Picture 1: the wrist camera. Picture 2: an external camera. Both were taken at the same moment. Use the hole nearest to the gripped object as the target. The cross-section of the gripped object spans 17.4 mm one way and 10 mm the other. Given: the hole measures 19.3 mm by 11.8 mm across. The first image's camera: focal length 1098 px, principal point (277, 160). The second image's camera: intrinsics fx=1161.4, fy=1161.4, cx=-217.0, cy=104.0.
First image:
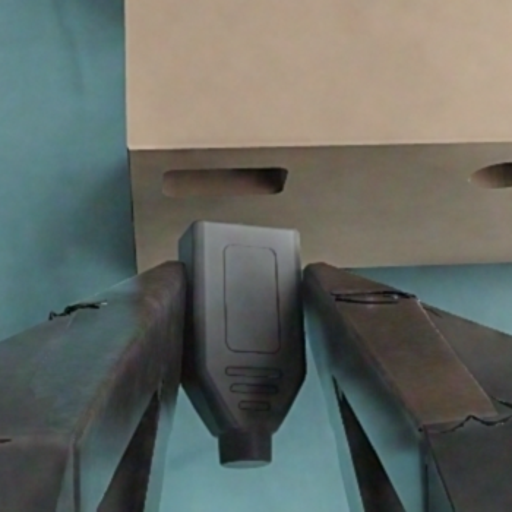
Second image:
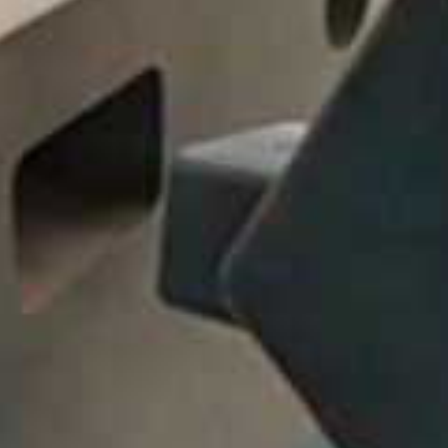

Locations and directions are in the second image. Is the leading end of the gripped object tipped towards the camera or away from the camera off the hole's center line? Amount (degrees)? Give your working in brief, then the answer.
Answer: If it were straight, the gripped object would be seen about 68° from end-on
It's seen about 66° from end-on
Its rear end leans 68 - 66 = 2° towards the camera, so its leading end points away from the camera
Answer: Away, 2 degrees
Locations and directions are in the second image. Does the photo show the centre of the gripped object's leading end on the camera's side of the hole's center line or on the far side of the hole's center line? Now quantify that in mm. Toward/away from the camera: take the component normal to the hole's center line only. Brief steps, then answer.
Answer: The second image: leading end at (221, 207), hole at (94, 184)
The first image: leading end at (238, 232), hole at (224, 182)
Let g be the gap along the axis, d the offset away from the second image's camera, and s the offset downward in the second image
s ≈ -0.6 mm
In the second image it looks 8.0 mm out along the axis: 0.89 g + 0.46 d = 8.0
In the first image it looks 1.7 mm across the axis (right is positive): 0.82 d - 0.57 s = 1.7
Solving: g = 8.1 mm, d = 1.7 mm
Answer: Far side, 1.7 mm
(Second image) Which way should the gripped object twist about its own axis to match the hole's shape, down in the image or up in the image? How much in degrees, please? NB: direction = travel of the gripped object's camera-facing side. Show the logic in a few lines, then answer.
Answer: Across its leading end, its midline runs from (214, 281) to (229, 132)
Matched to the hole, that would run from (223, 275) to (219, 137)
So it's rolled about 15° up in the image
Answer: Down, 15 degrees
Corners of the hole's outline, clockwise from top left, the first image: (163, 170), (289, 167), (281, 194), (162, 197)
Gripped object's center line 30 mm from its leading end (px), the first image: (244, 428)
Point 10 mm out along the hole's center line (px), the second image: (237, 221)
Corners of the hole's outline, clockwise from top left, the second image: (9, 161), (162, 57), (163, 203), (18, 324)
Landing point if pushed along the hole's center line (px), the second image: (107, 179)
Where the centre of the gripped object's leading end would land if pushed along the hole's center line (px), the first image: (235, 183)
